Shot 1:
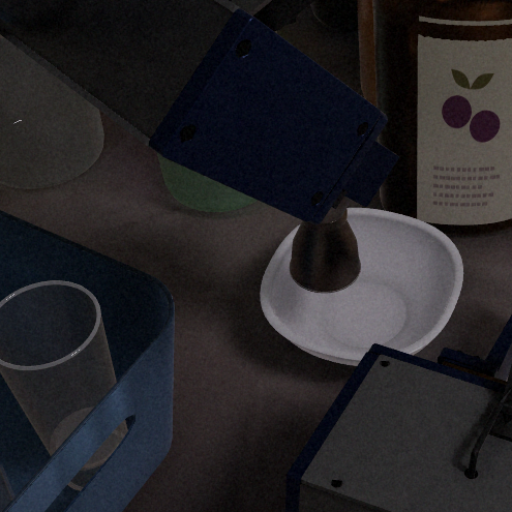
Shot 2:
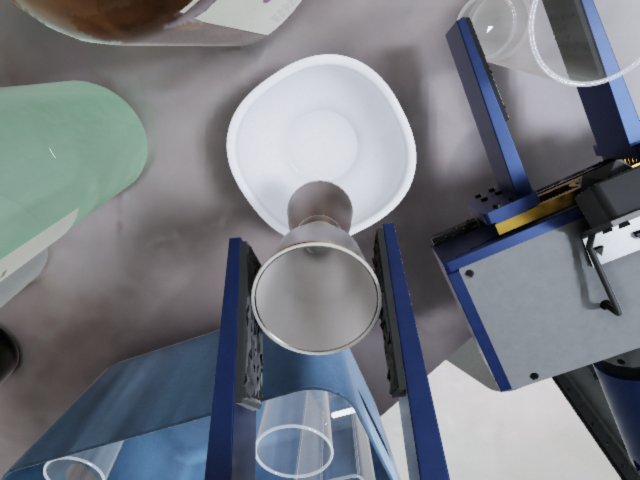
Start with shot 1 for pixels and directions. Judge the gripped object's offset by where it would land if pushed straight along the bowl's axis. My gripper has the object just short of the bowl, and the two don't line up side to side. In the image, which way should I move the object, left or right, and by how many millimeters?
Right, 18.5 mm
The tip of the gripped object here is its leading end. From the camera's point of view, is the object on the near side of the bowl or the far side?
The near side.
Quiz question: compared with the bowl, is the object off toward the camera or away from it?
Toward it
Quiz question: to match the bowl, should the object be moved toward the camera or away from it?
Away from it
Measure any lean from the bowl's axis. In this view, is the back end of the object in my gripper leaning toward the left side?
No
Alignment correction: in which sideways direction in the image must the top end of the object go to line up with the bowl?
Left
